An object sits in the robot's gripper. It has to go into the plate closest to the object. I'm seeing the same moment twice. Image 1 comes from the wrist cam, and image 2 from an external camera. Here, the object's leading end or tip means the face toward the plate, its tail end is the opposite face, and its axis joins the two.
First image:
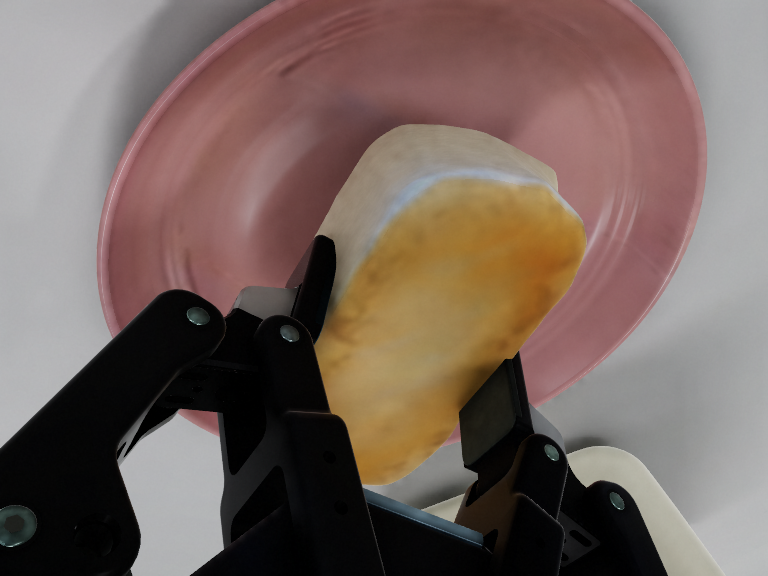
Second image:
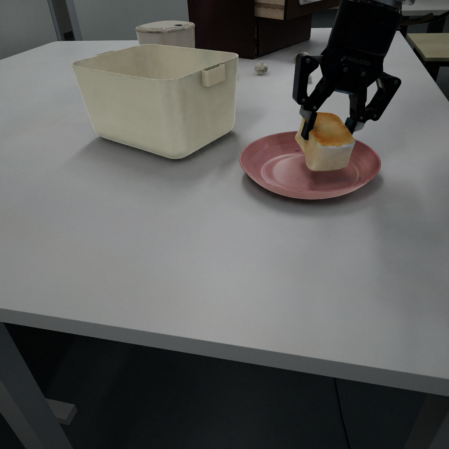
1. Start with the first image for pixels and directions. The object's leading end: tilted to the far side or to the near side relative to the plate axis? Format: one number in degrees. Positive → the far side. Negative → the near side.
6
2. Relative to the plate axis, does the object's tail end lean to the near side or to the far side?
Near side
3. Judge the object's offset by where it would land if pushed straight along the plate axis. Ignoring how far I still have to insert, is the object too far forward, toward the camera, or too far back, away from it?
It's too far forward.
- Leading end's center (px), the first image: (388, 280)
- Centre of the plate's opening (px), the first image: (425, 284)
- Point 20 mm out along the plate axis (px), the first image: (442, 325)
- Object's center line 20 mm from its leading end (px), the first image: (403, 319)
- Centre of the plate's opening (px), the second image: (308, 156)
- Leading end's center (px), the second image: (320, 151)
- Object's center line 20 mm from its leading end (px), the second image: (323, 139)
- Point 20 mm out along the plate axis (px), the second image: (309, 143)
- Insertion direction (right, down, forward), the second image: [0.05, 0.82, 0.57]
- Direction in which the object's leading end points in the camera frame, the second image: [-0.02, 0.77, 0.64]
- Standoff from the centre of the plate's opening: 6.6 mm
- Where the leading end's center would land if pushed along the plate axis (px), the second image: (320, 156)
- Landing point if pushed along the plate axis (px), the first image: (383, 267)
